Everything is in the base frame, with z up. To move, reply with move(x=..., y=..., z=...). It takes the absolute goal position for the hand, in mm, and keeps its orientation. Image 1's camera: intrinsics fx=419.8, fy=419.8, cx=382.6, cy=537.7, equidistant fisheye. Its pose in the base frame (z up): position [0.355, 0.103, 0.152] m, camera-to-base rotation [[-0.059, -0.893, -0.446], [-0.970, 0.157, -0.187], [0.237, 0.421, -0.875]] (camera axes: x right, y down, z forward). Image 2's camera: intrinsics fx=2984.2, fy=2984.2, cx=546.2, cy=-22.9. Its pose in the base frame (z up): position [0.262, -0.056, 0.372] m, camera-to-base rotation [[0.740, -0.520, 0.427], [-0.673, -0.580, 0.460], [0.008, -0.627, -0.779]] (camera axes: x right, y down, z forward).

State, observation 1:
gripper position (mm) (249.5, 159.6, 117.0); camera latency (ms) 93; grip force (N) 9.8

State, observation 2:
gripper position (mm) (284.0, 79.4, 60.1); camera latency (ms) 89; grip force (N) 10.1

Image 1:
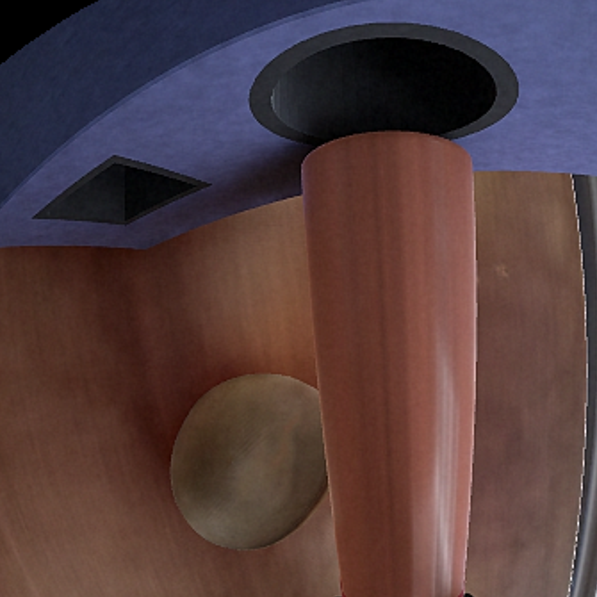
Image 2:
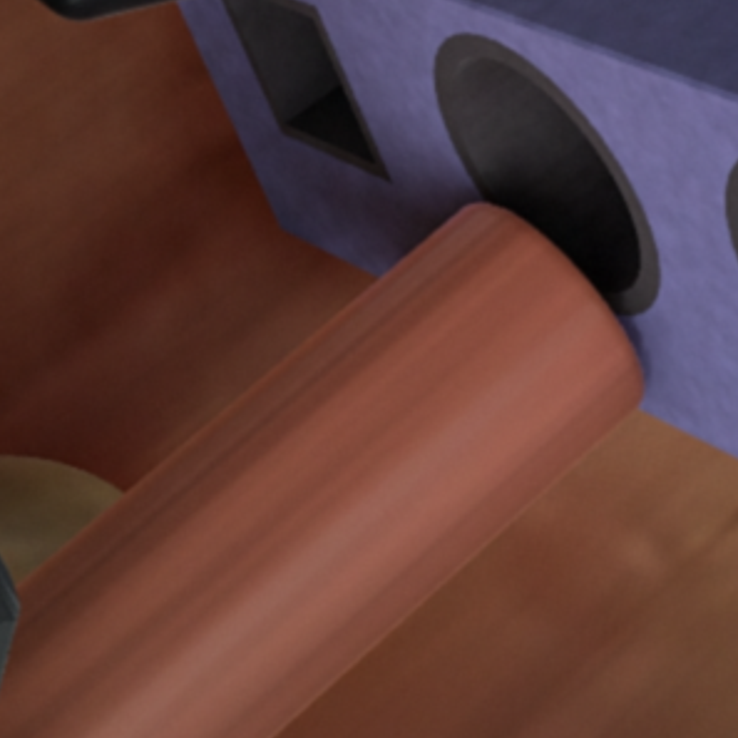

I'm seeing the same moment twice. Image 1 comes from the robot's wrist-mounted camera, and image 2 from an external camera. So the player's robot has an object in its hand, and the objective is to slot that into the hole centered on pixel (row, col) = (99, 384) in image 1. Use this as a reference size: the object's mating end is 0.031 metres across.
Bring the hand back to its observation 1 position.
move(x=249.5, y=159.6, z=117.0)

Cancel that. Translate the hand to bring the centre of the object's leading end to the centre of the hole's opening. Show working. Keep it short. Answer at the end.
Now at (284.0, 79.4, 60.1)
Move by (1.7, 4.8, 18.5)
x: 284.0 + 1.7 = 285.7
y: 79.4 + 4.8 = 84.2
z: 60.1 + 18.5 = 78.6
So: move(x=285.7, y=84.2, z=78.6)
